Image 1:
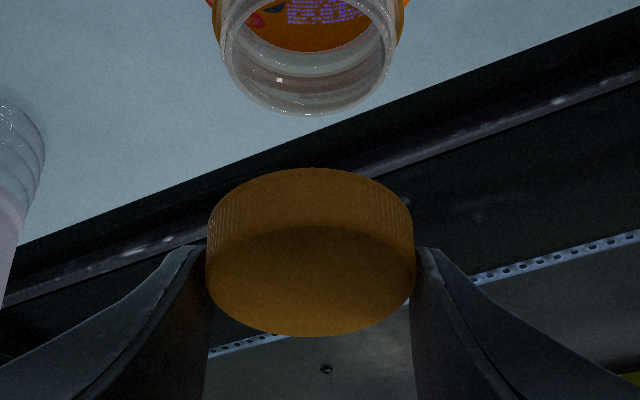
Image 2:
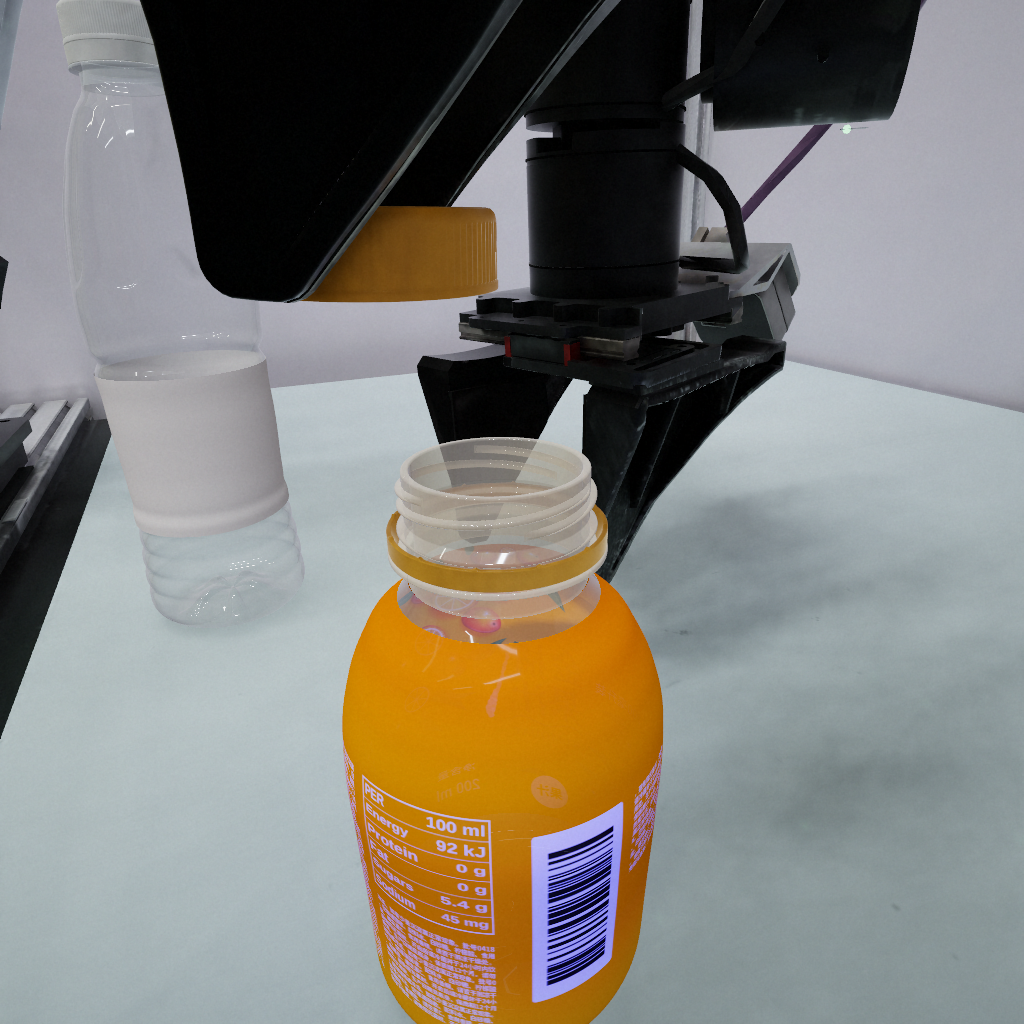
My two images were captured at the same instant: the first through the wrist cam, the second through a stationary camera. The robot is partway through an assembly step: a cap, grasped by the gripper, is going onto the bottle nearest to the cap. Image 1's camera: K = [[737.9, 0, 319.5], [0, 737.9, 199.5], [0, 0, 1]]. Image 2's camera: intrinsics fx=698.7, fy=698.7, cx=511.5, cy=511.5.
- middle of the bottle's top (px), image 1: (308, 59)
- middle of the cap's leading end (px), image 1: (310, 235)
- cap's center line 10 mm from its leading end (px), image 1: (311, 279)
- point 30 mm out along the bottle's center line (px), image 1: (308, 176)
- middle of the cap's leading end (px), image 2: (375, 287)
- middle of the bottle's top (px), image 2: (496, 463)
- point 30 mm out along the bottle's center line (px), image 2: (490, 283)
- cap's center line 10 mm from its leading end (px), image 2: (370, 220)
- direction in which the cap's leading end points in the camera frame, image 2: [-0.01, 0.92, 0.40]
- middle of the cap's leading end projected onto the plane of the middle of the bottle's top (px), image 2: (391, 462)
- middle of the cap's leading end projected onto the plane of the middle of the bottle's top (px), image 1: (310, 124)
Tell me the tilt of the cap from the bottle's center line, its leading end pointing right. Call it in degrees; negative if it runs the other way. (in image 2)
-2
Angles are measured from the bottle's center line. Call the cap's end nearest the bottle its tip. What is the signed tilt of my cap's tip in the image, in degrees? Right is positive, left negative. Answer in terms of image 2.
-2°
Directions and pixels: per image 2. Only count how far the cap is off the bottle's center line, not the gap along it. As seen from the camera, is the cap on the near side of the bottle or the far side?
far
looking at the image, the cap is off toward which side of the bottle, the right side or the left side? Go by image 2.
the left side
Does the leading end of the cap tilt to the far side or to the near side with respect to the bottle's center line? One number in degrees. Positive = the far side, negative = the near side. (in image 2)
+1
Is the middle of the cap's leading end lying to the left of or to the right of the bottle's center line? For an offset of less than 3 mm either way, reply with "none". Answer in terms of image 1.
none
